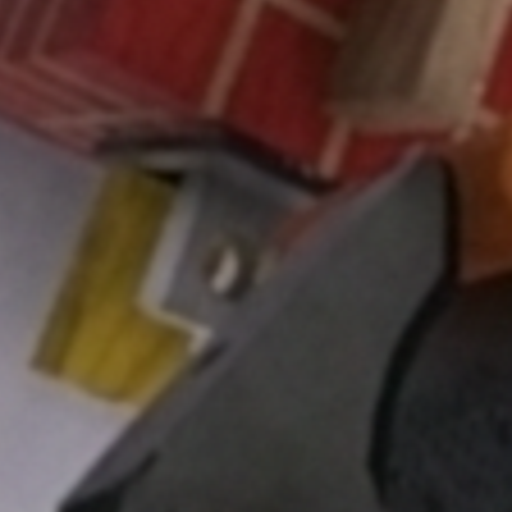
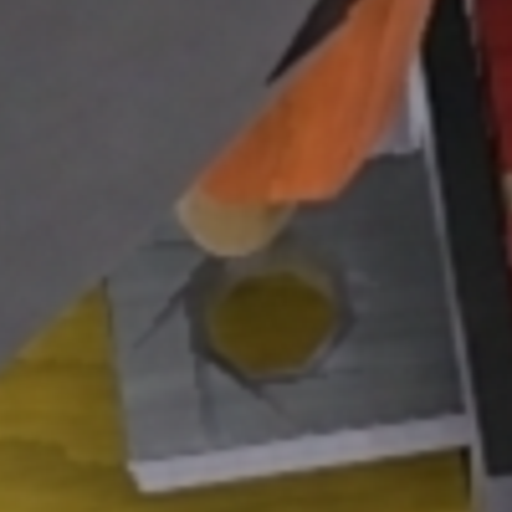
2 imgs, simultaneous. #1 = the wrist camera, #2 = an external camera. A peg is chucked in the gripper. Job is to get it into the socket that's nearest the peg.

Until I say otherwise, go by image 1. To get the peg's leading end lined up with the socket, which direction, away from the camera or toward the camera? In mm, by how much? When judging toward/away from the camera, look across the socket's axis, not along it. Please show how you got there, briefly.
Image 1: leading end at x=266, y=280, socket at x=233, y=268
Image 2: leading end at x=226, y=231, socket at x=267, y=305
Let g be the gap along the axis, d the offset away from image 1's camera, and s the offset downward in image 1
s ≈ 1.0 mm
In image 1 it looks 4.3 mm out along the axis: 0.5 g + 0.87 d = 4.3
In image 2 it looks 4.3 mm out along the axis: 0.28 g - 0.94 d - 0.19 s = 4.3
Solving: g = 11.1 mm, d = -1.5 mm
Final answer: away, 1.5 mm

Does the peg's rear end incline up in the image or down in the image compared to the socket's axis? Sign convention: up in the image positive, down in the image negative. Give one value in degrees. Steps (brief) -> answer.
Leading end at x=266, y=280
30 mm back along its center line: x=393, y=234
If it were straight, that would be at x=409, y=296
The difference has a component of 60.2 px up in the image
At about 9.27 px/mm, that's 60.2 / 9.27 = 6.5 mm
Its rear end leans asin(6.5 / 30) = 13° that way, so its leading end points down in the image
Final answer: 13

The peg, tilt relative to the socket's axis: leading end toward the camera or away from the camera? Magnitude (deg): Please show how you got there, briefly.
Leading end at x=266, y=280
30 mm back along its center line: x=393, y=234
If it were straight, that would be at x=409, y=296
The difference has a component of 18.8 px toward the camera
At about 7.44 px/mm, that's 18.8 / 7.44 = 2.5 mm
Its rear end leans asin(2.5 / 30) = 5° that way, so its leading end points away from the camera
Final answer: away, 5°
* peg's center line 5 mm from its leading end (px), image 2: x=235, y=187
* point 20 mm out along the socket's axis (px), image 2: x=243, y=195
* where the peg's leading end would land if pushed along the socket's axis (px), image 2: x=241, y=290
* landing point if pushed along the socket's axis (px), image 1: x=222, y=275

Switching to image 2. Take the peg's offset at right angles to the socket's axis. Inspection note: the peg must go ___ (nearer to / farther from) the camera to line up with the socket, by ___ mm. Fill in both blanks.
Nearer to, 1.2 mm

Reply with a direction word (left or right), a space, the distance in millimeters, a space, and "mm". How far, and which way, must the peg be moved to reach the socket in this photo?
right 1.3 mm

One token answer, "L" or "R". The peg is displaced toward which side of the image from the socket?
L
